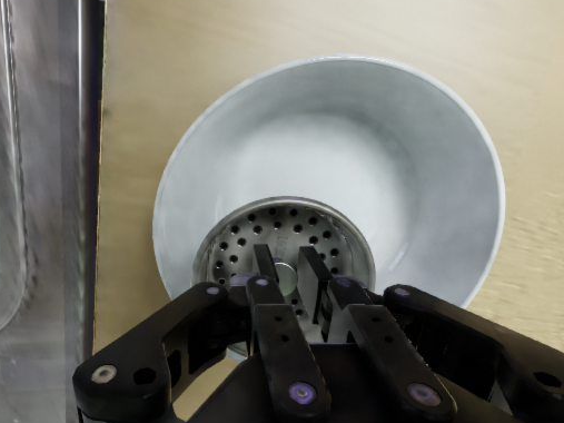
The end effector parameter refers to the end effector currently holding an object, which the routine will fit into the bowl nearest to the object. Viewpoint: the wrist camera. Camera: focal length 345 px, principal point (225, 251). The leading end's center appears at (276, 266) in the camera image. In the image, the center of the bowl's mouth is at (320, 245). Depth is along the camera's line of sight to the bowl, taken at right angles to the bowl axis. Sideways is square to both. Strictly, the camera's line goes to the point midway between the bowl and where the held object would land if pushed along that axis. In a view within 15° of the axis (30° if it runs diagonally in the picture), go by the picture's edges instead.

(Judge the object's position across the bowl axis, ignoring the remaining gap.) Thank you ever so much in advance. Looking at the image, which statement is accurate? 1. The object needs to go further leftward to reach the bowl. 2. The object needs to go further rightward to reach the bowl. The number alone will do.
2
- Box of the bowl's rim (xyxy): [159, 61, 499, 376]
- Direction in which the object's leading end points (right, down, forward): [0.04, -0.37, 0.93]
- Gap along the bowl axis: 13.3 mm
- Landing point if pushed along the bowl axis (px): (275, 256)
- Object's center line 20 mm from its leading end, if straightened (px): (279, 284)
